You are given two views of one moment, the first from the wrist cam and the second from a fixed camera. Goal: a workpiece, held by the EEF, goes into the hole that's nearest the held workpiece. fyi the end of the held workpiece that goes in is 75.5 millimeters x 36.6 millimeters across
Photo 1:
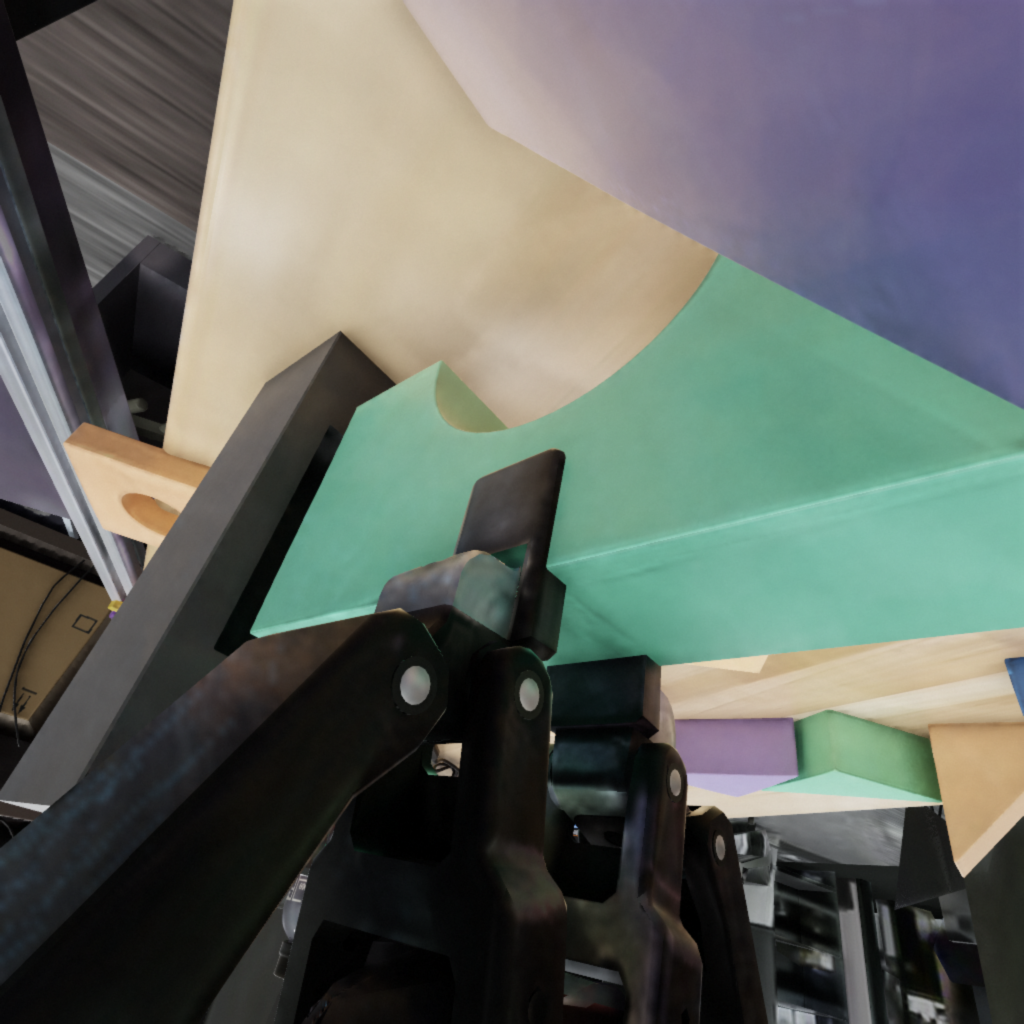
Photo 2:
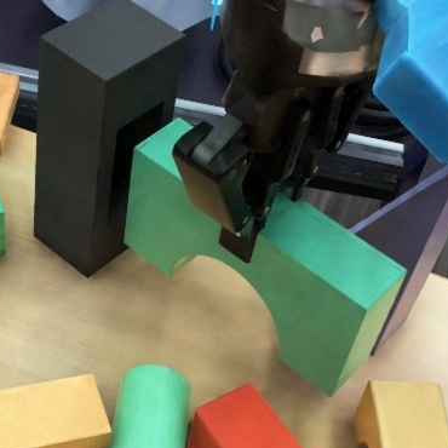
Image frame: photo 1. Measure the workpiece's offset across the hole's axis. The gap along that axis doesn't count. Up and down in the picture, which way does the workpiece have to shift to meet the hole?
Down
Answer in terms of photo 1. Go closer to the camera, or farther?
Closer.
